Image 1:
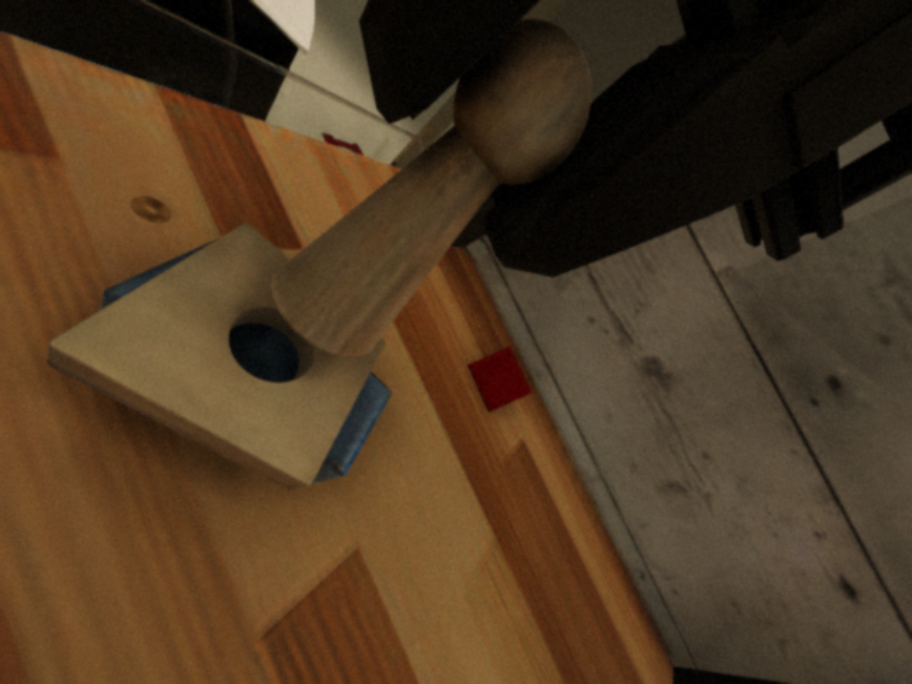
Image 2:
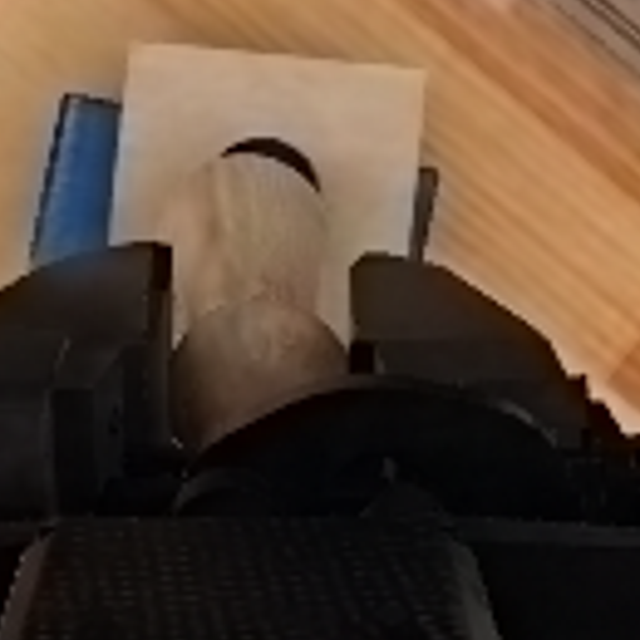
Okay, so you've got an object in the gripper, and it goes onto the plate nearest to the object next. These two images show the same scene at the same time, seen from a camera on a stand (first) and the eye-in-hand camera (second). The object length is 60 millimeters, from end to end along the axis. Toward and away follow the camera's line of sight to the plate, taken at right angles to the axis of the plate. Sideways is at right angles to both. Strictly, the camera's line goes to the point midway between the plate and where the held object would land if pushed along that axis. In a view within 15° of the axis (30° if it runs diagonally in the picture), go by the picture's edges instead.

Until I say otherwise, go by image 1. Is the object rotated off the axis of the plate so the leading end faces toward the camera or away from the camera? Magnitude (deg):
14° toward
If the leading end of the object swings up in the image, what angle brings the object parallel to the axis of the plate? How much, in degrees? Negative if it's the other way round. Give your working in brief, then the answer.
Leading end at (327, 311)
50 mm back along its center line: (518, 112)
If it were straight, that would be at (532, 134)
The difference has a component of 26.6 px up in the image
At about 7.81 px/mm, that's 26.6 / 7.81 = 3.4 mm
Its rear end leans asin(3.4 / 50) = 4° that way, so its leading end points down in the image
Final answer: 4
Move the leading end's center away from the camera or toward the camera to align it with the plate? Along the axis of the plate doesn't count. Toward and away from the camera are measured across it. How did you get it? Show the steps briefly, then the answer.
Leading end at (327, 311), plate at (275, 342)
Gap along the axis ≈ 12.7 mm
Pushed straight on, it lands at (299, 335)
Its miss has a component of 20.7 px away from the camera
Scale that way ≈ 3.93 px/mm
Offset = 20.7 / 3.93 = 5.3 mm
Final answer: toward
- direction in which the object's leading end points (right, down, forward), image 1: [-0.73, 0.57, 0.38]
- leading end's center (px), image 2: (243, 234)
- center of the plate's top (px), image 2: (264, 197)
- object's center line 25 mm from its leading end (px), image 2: (250, 302)
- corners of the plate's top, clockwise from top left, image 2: (128, 36), (429, 68), (399, 354), (98, 324)
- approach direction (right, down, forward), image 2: [-0.06, 0.10, 0.99]
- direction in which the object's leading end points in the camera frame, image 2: [-0.07, -0.16, 0.99]
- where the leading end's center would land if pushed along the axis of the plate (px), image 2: (241, 228)
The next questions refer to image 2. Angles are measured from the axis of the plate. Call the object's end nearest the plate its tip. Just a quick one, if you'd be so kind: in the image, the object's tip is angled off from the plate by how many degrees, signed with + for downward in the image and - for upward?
-15°
